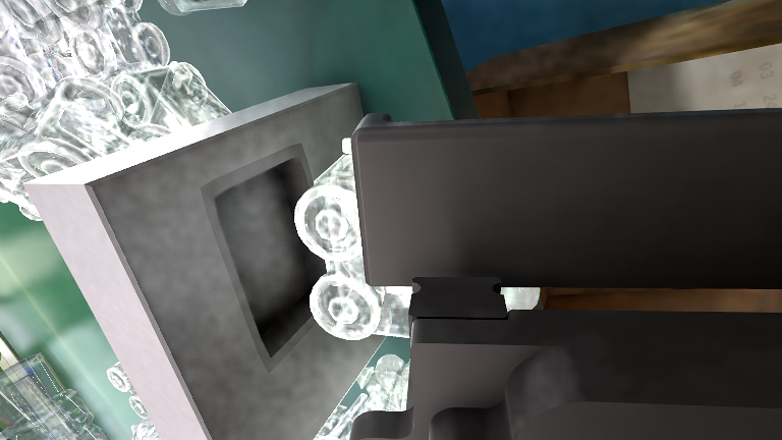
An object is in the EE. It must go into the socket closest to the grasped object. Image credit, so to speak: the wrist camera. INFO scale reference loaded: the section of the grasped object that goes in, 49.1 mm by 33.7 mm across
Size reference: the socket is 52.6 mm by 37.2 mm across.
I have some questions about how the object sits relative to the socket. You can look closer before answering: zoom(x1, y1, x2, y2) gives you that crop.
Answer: zoom(80, 70, 450, 440)
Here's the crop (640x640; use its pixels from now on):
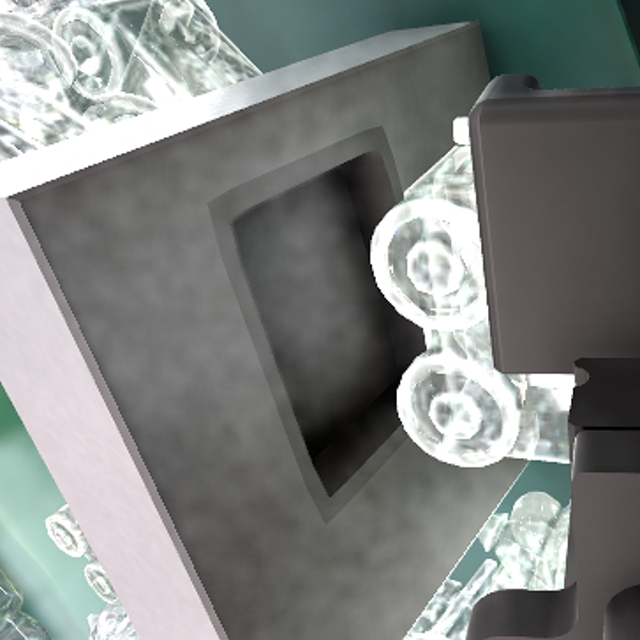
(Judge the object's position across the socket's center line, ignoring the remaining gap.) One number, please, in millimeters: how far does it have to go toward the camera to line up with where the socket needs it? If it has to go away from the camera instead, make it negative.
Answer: +6.0 mm
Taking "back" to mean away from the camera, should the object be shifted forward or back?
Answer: forward
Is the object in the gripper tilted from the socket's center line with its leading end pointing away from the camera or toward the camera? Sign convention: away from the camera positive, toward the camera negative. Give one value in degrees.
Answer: -16
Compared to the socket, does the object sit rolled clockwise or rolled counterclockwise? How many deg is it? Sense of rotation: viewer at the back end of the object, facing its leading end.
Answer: Clockwise, 1°
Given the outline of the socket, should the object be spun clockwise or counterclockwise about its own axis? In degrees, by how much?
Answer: Counterclockwise, 1°
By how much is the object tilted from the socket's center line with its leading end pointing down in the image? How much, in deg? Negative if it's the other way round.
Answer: 3
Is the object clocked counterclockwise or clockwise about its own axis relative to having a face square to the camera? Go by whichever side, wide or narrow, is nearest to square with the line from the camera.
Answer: Counterclockwise
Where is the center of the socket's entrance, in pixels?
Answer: (353, 316)
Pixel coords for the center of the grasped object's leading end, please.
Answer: (418, 294)
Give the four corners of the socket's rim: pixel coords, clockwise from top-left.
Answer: (223, 221), (380, 140), (443, 381), (326, 502)
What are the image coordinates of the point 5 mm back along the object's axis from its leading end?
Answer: (444, 295)
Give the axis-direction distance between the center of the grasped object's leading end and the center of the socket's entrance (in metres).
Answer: 0.0089 m
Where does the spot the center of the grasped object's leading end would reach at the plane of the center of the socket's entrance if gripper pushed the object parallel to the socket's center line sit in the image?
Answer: (379, 291)
